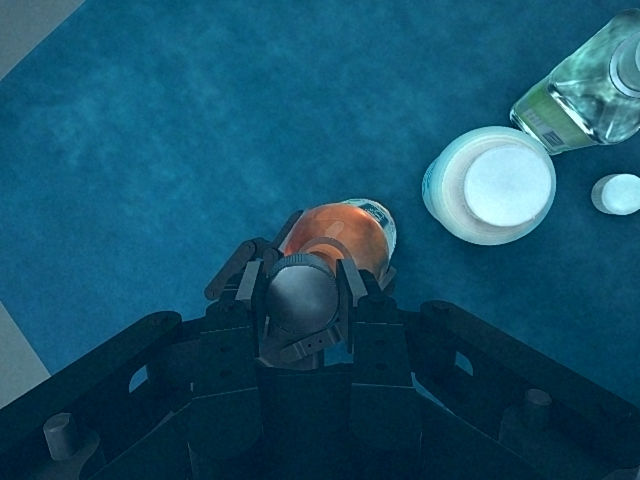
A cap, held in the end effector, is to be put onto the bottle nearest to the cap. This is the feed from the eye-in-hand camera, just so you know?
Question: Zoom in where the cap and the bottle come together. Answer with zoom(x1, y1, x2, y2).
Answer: zoom(260, 220, 400, 360)
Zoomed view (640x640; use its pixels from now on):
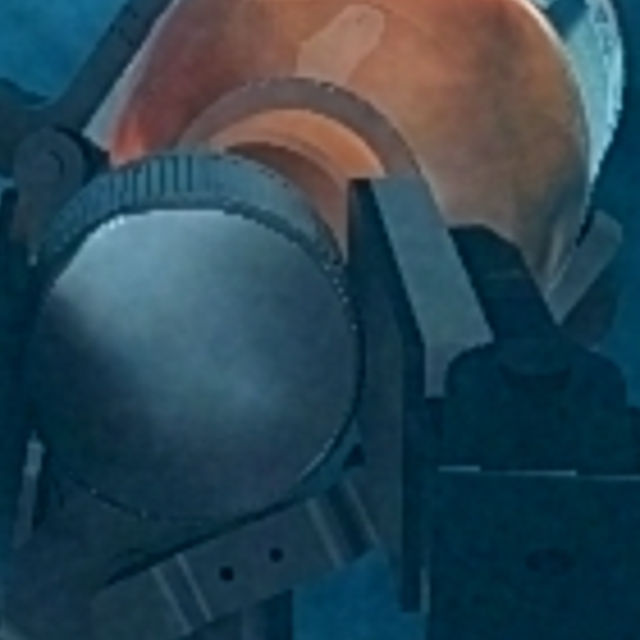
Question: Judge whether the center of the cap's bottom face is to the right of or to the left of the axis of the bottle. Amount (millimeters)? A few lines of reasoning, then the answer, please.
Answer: Leading end at [190, 304], bottle at [258, 242]
Gap along the axis ≈ 29.2 mm
Pushed straight on, it lands at [259, 242]
Its miss has a component of 1.0 px to the right
Scale that way ≈ 8.96 px/mm
Offset = 1.0 / 8.96 = 0.1 mm
Answer: right, 0.1 mm
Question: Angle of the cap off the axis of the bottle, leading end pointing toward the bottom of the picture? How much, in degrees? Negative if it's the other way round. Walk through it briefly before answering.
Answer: Leading end at [190, 304]
10 mm back along its center line: [191, 338]
If it were straight, that would be at [160, 331]
The difference has a component of 7.1 px toward the bottom of the picture
At about 11.09 px/mm, that's 7.1 / 11.09 = 0.6 mm
Its tail end leans asin(0.6 / 10) = 3° that way, so its leading end points toward the top of the picture
Answer: -3
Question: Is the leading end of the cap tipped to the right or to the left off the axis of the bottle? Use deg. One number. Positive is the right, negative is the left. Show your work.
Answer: Leading end at [190, 304]
10 mm back along its center line: [191, 338]
If it were straight, that would be at [160, 331]
The difference has a component of 29.4 px to the right
At about 10.98 px/mm, that's 29.4 / 10.98 = 2.7 mm
Its tail end leans asin(2.7 / 10) = 16° that way, so its leading end points to the left
Answer: -16
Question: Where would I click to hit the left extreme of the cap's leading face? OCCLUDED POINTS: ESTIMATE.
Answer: [29, 309]
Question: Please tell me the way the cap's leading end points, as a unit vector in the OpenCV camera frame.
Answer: [-0.06, -0.19, 0.98]
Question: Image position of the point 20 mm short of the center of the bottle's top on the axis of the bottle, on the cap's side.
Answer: [213, 283]
